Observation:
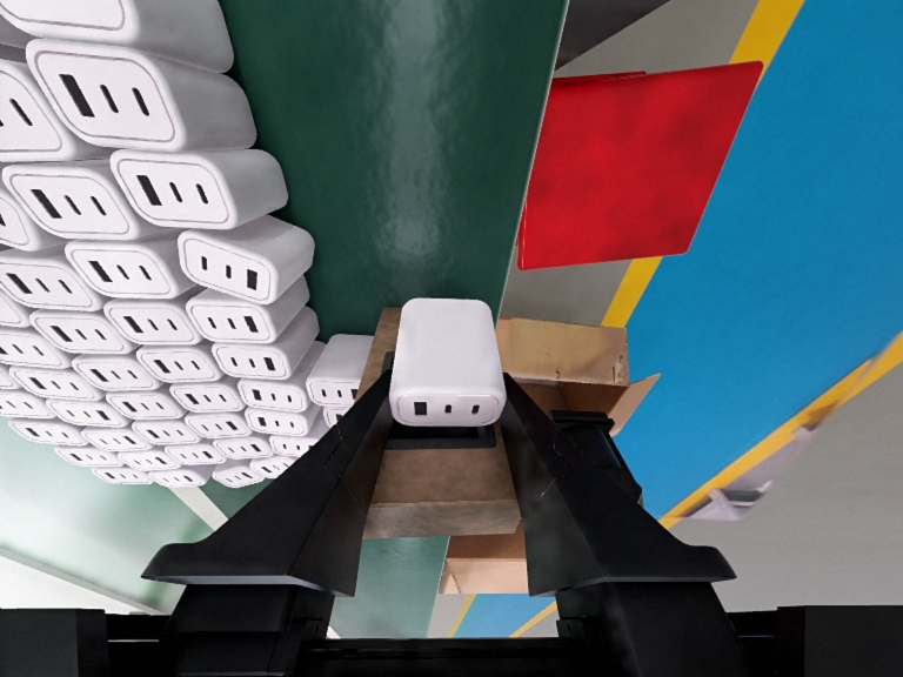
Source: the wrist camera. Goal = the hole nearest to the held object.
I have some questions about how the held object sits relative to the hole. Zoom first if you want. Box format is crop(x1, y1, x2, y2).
crop(330, 240, 580, 490)
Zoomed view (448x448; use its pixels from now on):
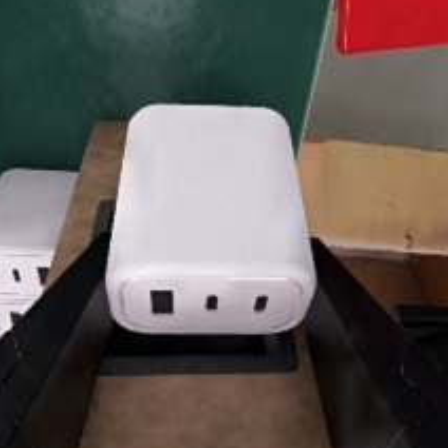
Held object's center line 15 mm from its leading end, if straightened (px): (208, 204)
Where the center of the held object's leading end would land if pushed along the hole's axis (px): (205, 272)
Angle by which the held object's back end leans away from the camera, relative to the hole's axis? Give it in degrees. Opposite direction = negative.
-11
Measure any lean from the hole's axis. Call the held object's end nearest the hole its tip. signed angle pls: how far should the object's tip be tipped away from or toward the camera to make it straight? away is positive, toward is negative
-11°
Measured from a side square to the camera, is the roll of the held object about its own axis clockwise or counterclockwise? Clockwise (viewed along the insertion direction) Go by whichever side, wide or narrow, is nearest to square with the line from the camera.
Counterclockwise
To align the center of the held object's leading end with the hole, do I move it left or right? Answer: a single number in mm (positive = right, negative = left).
-6.5
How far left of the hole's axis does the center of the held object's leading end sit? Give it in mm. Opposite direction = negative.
-6.5
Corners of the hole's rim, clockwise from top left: (110, 208), (255, 209), (280, 354), (81, 357)
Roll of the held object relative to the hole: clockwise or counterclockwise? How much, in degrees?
1° clockwise
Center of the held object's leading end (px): (206, 246)
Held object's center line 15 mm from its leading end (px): (209, 212)
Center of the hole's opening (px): (183, 271)
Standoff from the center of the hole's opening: 10.4 mm
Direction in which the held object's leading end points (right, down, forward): [-0.06, 0.68, 0.73]
